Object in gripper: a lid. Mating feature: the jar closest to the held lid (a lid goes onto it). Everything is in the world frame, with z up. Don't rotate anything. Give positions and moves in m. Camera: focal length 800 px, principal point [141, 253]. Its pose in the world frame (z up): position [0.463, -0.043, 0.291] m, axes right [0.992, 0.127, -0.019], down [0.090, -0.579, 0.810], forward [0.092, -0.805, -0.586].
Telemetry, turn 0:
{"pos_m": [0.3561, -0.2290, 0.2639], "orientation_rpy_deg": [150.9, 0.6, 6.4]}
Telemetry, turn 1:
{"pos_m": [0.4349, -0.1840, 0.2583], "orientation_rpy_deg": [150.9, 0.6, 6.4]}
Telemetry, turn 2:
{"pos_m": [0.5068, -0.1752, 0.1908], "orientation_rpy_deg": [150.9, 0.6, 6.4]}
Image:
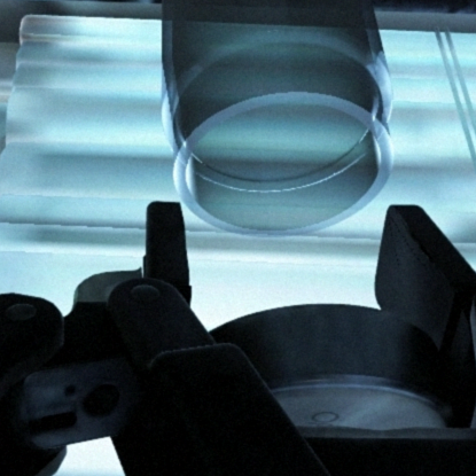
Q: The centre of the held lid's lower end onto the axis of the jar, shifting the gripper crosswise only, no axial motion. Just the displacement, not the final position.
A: [-0.0066, 0.0179, 0.0000]
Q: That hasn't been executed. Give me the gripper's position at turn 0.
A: [0.3561, -0.2290, 0.2639]
